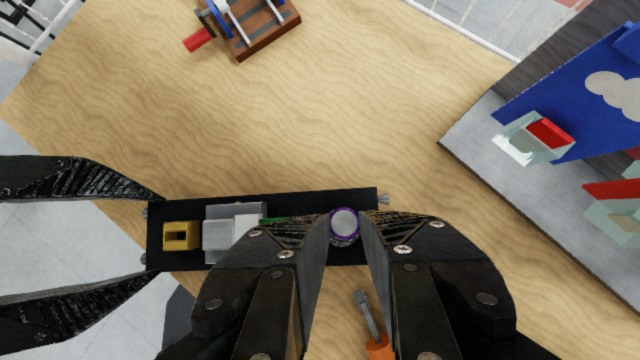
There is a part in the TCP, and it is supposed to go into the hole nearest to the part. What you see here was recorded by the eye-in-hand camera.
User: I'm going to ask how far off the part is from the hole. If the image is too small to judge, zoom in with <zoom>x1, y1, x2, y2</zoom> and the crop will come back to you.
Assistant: <zoom>290, 170, 390, 270</zoom>
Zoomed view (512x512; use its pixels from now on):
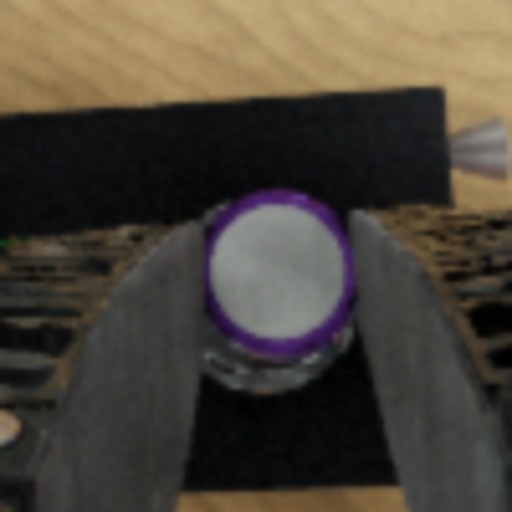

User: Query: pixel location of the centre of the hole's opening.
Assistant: (262, 293)

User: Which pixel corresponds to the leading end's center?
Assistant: (279, 282)

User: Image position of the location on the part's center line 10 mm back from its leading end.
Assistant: (277, 270)

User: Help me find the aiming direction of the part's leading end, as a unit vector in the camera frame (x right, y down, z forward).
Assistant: [0.12, 0.30, 0.94]

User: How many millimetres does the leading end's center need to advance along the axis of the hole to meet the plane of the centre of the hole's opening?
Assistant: Can't tell exactly when looking along the axis: about 0 to 16 mm. A look from the side would settle it.

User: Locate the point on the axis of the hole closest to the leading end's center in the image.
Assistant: (262, 295)

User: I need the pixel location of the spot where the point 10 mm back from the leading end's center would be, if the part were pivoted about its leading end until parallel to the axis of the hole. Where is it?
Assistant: (279, 288)

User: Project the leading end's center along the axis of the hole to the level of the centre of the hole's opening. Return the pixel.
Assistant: (279, 281)

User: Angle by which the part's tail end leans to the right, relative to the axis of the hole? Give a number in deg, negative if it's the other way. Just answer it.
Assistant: -1

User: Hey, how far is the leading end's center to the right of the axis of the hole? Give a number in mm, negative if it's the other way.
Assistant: 2.1

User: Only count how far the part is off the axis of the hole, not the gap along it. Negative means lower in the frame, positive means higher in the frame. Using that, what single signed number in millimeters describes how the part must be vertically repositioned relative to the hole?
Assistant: -1.5 mm

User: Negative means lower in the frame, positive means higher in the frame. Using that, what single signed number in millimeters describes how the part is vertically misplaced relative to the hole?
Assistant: +1.5 mm

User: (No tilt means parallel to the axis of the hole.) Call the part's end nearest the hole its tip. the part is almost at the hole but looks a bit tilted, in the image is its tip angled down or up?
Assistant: its tip is angled down.

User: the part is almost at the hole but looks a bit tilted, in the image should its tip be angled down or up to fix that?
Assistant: its tip should be angled up.
